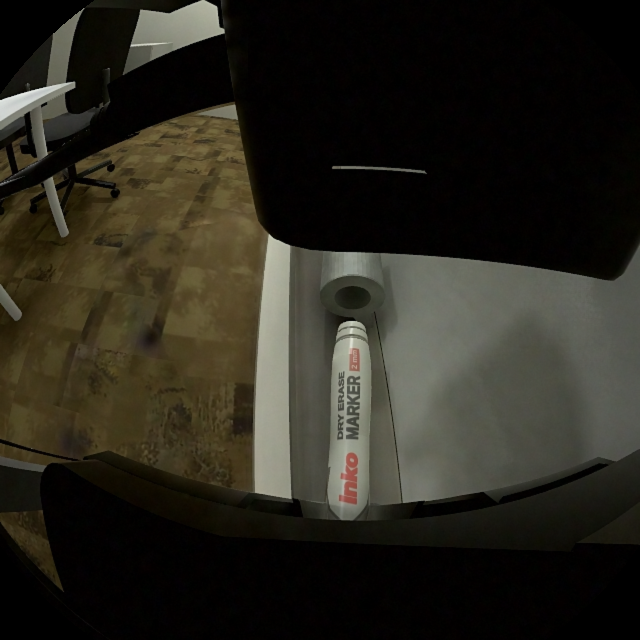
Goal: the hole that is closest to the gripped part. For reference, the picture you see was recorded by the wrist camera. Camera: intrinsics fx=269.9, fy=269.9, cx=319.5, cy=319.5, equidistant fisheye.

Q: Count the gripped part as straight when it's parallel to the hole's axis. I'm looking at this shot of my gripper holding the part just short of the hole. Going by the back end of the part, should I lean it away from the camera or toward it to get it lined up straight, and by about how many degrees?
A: Away from the camera, 4°
